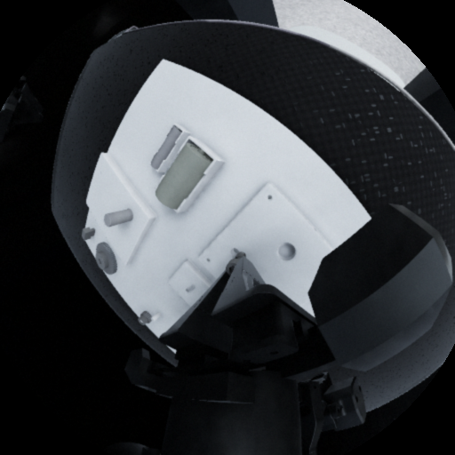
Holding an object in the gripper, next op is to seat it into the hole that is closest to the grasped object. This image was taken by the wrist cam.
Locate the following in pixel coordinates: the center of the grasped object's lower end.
[241, 255]

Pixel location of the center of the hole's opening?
[234, 252]

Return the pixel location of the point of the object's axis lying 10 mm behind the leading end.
[239, 260]

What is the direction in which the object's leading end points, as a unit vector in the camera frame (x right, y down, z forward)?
[0.29, -0.26, 0.92]

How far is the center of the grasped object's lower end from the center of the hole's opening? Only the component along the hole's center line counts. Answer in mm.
9.5 mm

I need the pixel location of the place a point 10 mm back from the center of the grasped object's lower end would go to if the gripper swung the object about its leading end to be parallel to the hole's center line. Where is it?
[238, 259]

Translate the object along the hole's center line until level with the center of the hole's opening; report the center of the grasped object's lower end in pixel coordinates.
[244, 251]

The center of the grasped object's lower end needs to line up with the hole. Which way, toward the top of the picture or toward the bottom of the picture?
Down

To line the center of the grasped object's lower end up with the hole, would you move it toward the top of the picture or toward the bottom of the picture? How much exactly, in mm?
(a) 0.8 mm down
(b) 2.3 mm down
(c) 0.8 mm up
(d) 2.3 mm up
b
